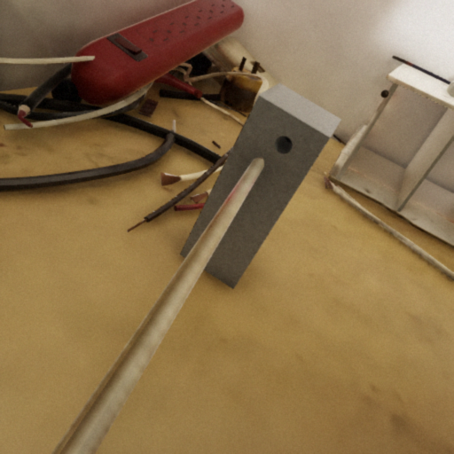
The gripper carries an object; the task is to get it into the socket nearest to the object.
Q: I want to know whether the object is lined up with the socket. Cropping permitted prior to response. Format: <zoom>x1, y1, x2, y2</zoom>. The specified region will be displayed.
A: <zoom>220, 100, 320, 200</zoom>
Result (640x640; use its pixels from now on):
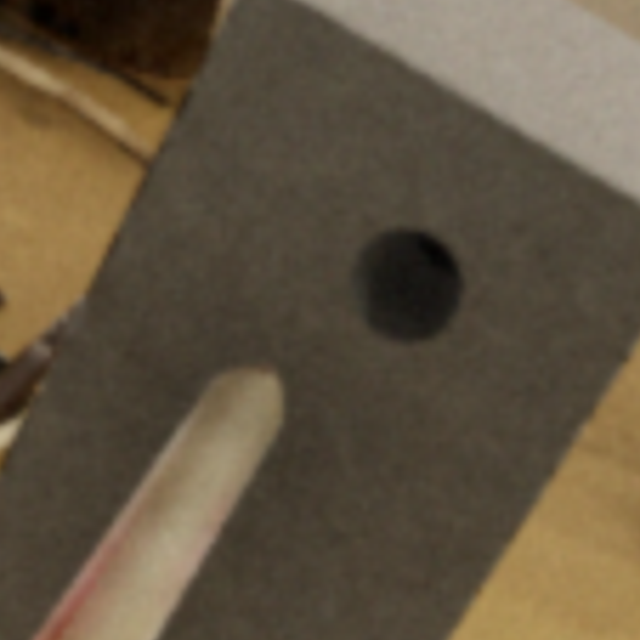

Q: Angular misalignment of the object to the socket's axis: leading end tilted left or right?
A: left

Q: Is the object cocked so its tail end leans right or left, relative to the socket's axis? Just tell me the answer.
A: right

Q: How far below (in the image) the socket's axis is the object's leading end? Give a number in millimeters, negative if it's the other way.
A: 5.2

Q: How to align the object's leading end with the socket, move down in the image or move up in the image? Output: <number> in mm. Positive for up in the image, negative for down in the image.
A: 5.2

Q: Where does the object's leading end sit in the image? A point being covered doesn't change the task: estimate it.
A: (265, 374)

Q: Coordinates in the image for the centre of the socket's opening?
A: (405, 286)

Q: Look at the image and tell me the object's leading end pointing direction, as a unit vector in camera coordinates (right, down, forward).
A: [0.26, -0.44, 0.86]

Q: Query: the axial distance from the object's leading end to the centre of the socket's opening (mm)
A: 7.9
